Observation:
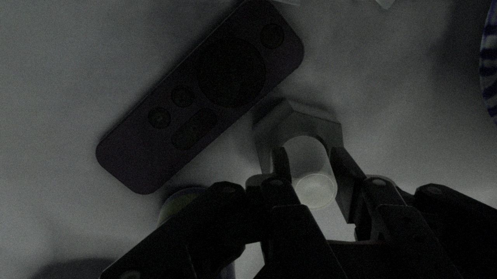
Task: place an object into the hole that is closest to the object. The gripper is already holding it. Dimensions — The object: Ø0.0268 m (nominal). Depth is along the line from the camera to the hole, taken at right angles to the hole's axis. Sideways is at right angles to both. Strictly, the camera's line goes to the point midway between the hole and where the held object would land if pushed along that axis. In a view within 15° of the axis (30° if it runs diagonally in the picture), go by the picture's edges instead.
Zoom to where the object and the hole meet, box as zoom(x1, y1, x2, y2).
zoom(240, 100, 360, 220)
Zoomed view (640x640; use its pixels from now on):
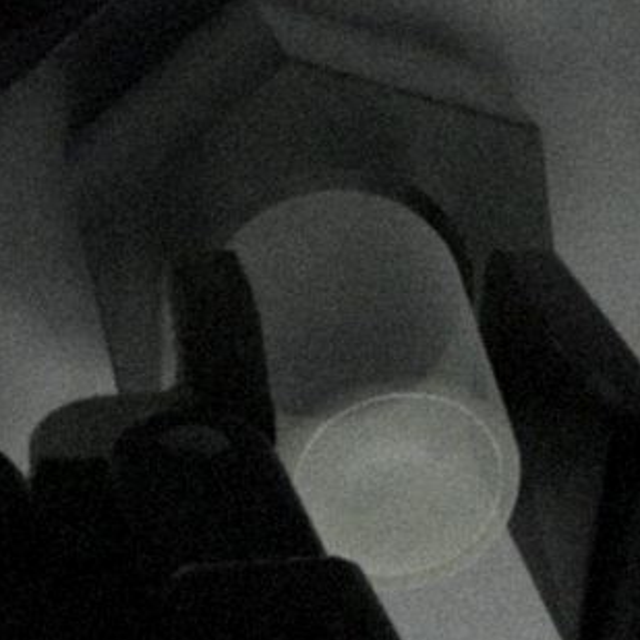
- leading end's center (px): (331, 307)
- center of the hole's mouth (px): (331, 302)
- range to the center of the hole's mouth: 18.8 cm
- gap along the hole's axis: 0.47 cm
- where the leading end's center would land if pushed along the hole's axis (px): (322, 288)
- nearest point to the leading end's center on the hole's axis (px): (341, 321)
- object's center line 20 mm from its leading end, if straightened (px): (377, 400)
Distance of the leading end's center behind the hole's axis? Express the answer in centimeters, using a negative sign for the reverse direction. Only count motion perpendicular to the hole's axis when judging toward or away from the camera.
-0.21
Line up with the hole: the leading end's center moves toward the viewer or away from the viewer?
away
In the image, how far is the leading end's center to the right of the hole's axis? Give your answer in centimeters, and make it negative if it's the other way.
-0.02
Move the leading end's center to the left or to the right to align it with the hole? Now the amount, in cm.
right, 0.02 cm
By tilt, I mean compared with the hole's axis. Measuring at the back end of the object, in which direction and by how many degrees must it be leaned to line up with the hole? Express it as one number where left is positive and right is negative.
-3°
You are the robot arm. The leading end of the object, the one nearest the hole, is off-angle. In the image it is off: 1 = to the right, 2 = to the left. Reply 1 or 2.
1
